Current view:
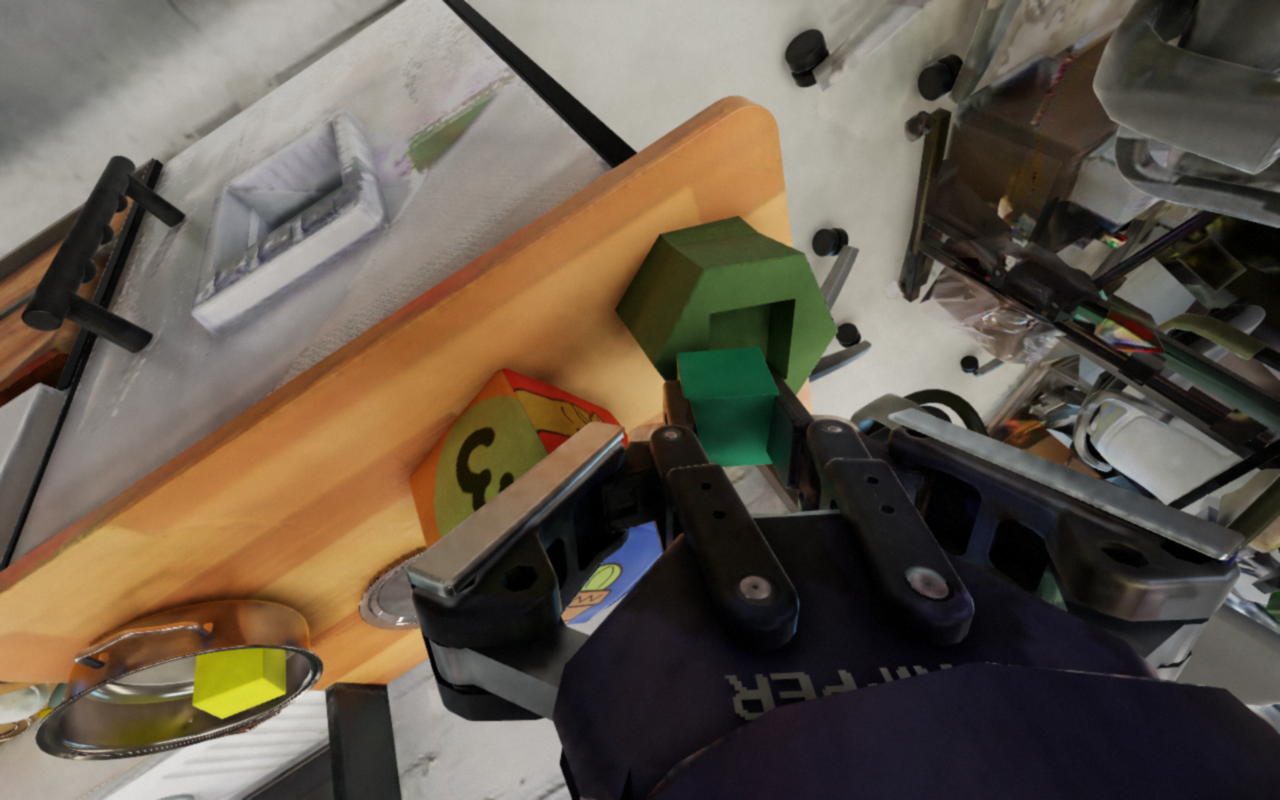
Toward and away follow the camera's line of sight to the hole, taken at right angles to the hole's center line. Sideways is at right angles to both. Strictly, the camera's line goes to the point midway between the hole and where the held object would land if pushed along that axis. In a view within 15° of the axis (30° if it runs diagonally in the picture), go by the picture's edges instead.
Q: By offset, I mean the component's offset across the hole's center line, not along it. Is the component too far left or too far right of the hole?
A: left
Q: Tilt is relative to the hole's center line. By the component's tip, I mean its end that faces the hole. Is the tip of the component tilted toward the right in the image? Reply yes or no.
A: yes
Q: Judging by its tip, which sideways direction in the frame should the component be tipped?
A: Left
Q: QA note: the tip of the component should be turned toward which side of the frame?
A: Left
